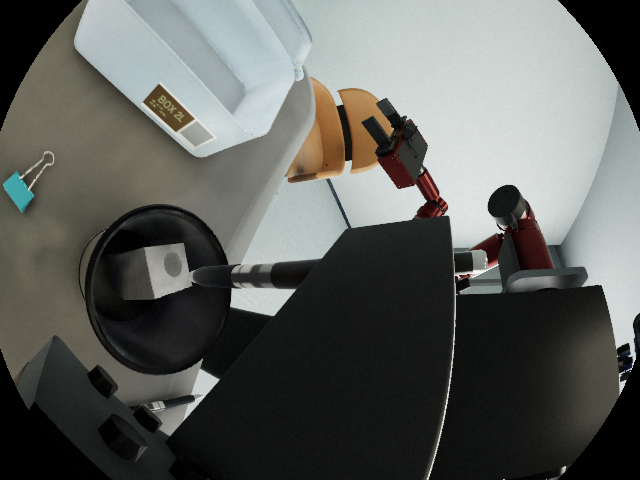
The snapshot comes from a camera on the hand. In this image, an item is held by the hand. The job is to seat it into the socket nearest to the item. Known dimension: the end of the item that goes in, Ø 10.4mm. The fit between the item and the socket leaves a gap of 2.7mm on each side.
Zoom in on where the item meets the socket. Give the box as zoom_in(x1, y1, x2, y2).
zoom_in(130, 220, 260, 350)
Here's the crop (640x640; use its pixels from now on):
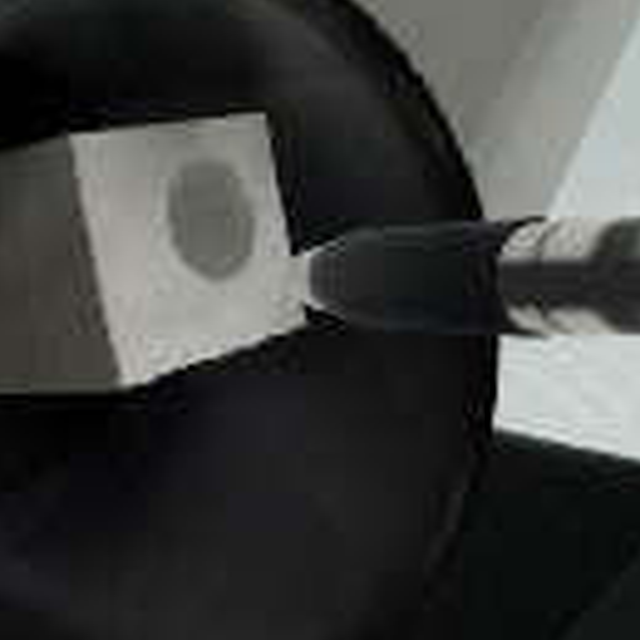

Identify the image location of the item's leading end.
(287, 277)

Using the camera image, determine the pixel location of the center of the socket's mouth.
(213, 219)

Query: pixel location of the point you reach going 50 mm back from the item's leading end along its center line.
(525, 277)

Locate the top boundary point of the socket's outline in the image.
(204, 156)

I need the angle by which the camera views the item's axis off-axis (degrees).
26 degrees

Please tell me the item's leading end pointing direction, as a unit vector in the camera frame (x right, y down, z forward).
[-0.85, 0.12, 0.52]

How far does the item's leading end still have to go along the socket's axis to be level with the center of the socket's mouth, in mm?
10.3 mm

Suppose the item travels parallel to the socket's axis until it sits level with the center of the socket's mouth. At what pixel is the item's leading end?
(234, 284)

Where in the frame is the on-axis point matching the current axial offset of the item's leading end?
(266, 210)

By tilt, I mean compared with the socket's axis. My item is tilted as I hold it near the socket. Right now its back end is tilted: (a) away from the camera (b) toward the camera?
b

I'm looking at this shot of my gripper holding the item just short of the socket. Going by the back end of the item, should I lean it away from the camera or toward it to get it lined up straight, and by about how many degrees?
Away from the camera, 20°

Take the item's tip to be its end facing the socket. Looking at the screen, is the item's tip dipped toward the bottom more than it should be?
No

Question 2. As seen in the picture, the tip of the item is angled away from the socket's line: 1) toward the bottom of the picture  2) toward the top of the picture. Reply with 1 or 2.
2

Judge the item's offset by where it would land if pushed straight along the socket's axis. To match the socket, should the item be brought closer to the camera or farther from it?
Closer

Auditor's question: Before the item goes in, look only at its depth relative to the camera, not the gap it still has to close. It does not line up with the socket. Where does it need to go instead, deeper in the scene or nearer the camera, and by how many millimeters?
Nearer the camera, 2.0 mm

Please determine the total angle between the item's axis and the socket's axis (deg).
20 degrees
